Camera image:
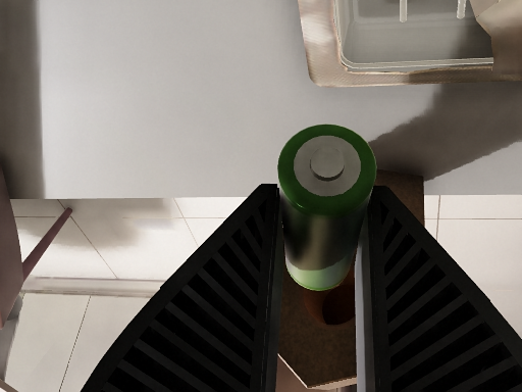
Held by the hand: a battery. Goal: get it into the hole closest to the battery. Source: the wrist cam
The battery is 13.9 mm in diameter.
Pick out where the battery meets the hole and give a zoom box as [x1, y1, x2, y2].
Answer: [170, 150, 400, 380]
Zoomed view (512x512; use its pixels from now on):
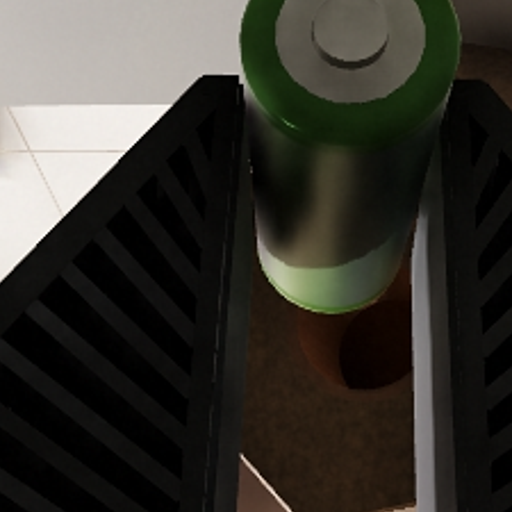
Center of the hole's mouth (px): (363, 321)
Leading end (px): (330, 244)
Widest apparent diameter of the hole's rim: 136 px
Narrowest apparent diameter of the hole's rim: 134 px
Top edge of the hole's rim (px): (360, 254)
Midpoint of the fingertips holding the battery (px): (336, 184)

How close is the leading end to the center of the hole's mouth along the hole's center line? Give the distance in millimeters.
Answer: Can't tell exactly from nearly end-on: roughly 19 to 35 mm. A side view would help.
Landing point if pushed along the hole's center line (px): (365, 288)

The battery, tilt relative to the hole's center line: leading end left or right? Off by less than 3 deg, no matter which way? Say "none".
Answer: Left

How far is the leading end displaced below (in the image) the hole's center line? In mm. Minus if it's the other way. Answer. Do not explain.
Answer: -3.7

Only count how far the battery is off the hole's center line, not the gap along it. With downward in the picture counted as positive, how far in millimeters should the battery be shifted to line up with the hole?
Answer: +3.7 mm

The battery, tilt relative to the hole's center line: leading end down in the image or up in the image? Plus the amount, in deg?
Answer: 3 deg down

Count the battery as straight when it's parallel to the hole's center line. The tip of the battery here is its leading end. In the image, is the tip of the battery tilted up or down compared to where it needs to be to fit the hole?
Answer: down

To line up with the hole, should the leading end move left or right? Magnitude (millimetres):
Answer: 0.4 mm left
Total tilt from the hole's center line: 12 deg
